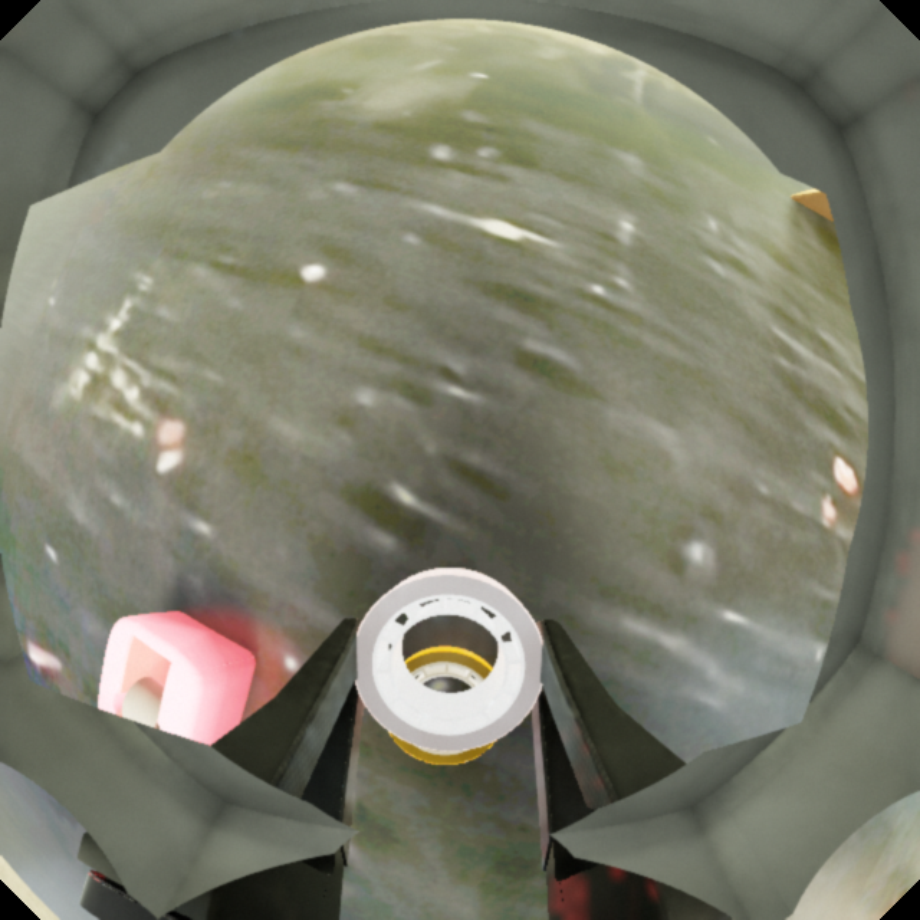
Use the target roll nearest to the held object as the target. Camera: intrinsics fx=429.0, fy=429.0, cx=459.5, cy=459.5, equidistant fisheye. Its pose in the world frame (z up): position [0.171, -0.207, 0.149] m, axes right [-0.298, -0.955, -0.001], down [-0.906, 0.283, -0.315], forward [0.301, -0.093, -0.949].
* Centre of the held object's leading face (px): (450, 649)
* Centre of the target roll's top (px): (444, 709)
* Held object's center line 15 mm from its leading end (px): (448, 665)
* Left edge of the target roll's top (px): (381, 707)
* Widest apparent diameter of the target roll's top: 126 px
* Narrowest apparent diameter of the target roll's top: 115 px
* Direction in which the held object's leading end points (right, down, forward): [0.00, 0.18, 0.98]
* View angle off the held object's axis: 15 degrees
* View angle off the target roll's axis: 15 degrees
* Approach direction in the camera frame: [0.00, 0.31, 0.95]
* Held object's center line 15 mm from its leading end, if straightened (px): (448, 656)
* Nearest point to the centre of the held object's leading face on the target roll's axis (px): (440, 739)
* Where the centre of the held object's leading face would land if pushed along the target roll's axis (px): (452, 637)

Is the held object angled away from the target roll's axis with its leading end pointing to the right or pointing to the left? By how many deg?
0 degrees

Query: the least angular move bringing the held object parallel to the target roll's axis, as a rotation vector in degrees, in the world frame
[2, 8, 0]

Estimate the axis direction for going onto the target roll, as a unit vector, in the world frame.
[0.00, 0.00, -1.00]

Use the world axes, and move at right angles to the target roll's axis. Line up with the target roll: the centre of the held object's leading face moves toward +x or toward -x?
-x

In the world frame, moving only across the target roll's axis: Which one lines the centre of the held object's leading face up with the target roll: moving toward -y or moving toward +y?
+y

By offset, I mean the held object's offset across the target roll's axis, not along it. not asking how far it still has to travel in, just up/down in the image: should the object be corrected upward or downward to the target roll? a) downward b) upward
a

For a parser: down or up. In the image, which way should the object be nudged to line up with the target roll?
down

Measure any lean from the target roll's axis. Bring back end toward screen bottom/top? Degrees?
Toward screen top, 8°
